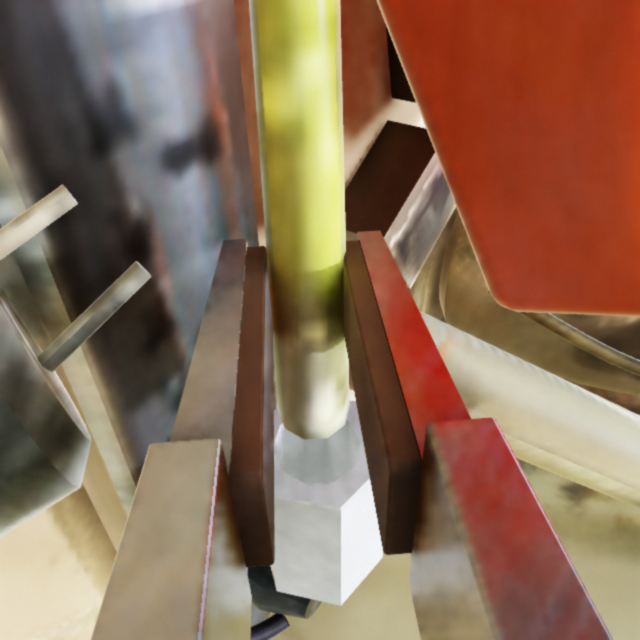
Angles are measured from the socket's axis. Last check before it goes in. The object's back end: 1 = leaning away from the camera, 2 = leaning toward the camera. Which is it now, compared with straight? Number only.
2

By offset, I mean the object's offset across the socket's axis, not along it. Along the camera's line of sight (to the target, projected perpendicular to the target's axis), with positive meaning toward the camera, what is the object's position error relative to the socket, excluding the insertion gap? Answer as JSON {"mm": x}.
{"mm": 2.9}

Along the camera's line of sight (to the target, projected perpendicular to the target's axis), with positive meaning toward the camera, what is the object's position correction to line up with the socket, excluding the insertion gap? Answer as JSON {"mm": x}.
{"mm": -2.9}
